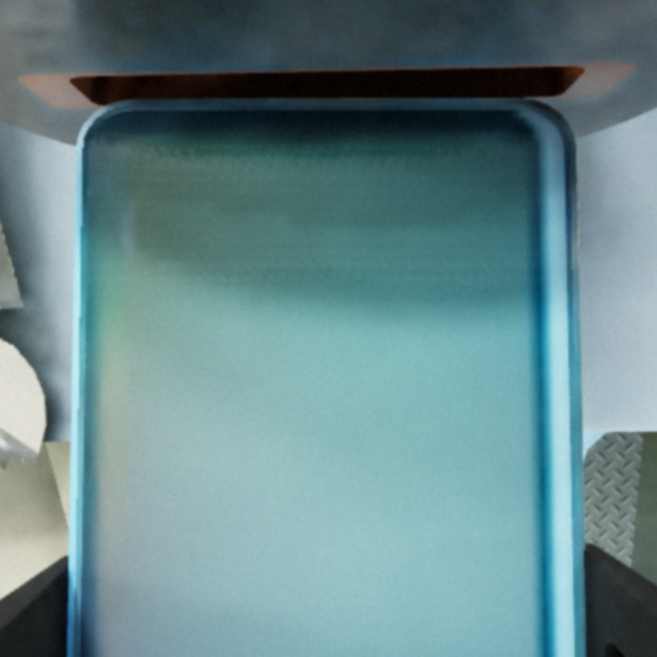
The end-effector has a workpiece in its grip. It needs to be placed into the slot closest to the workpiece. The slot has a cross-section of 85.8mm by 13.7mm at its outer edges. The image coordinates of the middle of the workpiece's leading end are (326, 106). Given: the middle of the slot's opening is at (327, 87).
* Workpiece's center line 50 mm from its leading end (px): (327, 392)
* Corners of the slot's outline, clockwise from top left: (63, 76), (590, 66), (560, 96), (96, 106)
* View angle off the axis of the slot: 69 degrees
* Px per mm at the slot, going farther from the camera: 2.2
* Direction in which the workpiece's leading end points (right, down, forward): [0.00, -1.00, 0.05]
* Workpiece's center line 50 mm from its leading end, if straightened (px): (332, 392)
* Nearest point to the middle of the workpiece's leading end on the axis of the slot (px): (327, 103)
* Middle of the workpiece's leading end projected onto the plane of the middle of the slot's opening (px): (326, 91)
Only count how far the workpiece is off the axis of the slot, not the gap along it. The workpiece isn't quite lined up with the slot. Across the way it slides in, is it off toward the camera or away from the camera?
away
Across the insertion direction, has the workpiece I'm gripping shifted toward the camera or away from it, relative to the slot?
It has shifted away from the camera.
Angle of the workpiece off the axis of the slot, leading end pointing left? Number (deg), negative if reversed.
-1
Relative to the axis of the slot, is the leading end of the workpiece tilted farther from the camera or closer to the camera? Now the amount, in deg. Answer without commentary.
Closer, 1 degree
